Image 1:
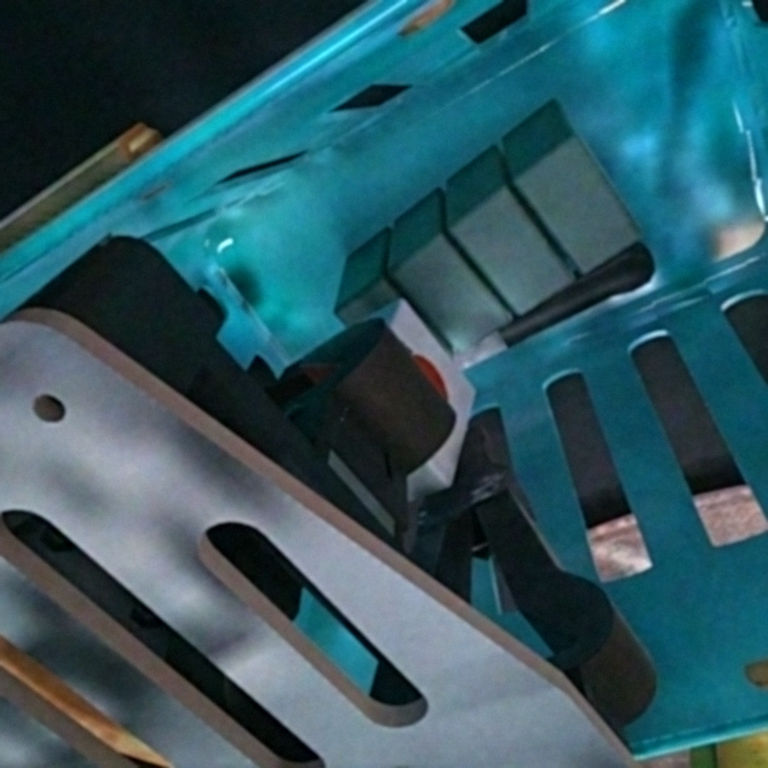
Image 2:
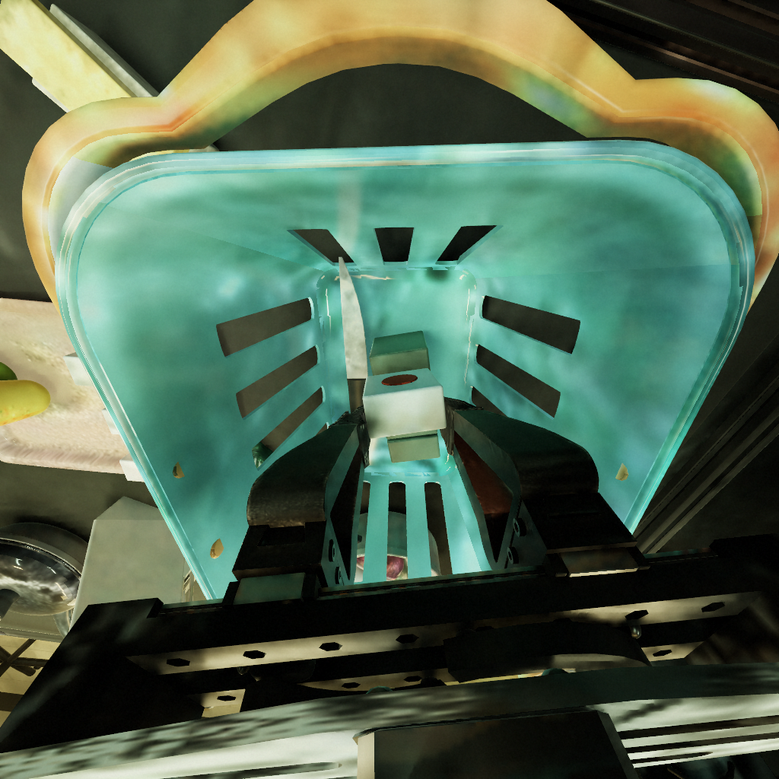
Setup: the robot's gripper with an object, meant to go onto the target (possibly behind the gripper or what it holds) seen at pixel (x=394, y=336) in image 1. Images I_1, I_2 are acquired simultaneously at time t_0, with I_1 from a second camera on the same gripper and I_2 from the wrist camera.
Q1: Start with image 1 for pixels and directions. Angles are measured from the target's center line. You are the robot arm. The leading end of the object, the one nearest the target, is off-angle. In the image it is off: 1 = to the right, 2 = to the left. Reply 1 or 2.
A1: 1
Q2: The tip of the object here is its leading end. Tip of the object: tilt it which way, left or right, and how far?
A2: 11° to the left
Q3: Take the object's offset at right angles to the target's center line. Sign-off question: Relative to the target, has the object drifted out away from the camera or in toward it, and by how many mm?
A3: In toward the camera, 3.1 mm
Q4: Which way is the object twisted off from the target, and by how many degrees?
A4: Clockwise, 2°
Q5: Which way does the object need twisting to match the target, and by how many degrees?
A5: Counterclockwise, 2°
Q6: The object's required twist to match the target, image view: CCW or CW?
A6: CCW
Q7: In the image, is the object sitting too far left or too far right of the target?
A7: Right
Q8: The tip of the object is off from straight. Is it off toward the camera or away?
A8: toward
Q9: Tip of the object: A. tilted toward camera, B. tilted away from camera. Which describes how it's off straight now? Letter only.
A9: A
